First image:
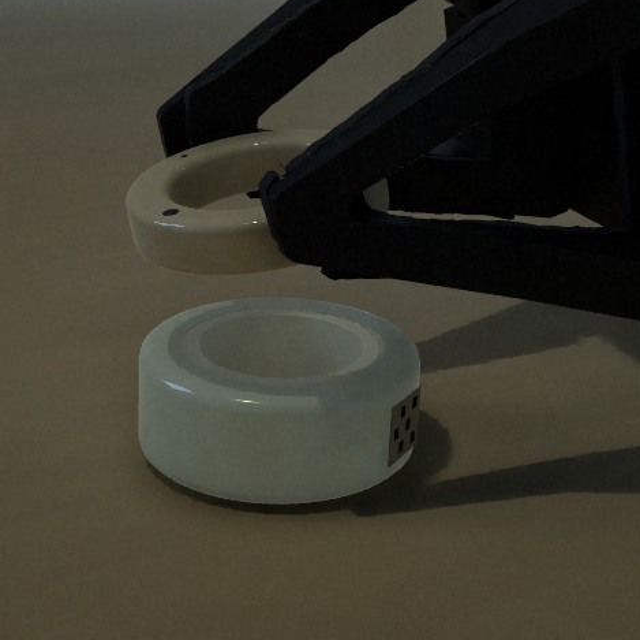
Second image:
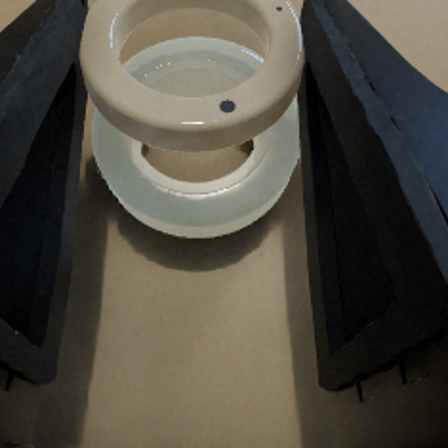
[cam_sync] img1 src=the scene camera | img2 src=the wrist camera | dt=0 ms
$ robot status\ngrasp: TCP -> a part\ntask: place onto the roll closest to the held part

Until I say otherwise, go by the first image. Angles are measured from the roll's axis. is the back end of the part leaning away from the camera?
no
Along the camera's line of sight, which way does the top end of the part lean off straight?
Toward the camera
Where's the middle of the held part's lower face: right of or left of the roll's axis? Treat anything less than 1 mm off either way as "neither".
Left
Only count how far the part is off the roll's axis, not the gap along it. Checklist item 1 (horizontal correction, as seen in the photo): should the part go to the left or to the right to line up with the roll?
Right
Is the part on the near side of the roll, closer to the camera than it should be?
Yes
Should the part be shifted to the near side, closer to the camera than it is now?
No
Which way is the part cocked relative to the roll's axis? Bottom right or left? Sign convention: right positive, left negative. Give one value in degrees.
11
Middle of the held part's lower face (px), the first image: [264, 222]
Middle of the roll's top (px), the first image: [282, 344]
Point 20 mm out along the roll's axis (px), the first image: [286, 224]
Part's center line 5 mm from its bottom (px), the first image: [258, 192]
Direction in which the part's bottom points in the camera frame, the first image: [0.10, 0.91, 0.41]
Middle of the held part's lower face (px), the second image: [192, 62]
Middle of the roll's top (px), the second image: [196, 123]
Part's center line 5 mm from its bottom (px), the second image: [192, 45]
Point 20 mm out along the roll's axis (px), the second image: [193, 83]
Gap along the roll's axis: 20.7 mm
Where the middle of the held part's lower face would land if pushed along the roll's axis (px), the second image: [195, 106]
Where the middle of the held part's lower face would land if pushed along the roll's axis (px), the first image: [259, 348]
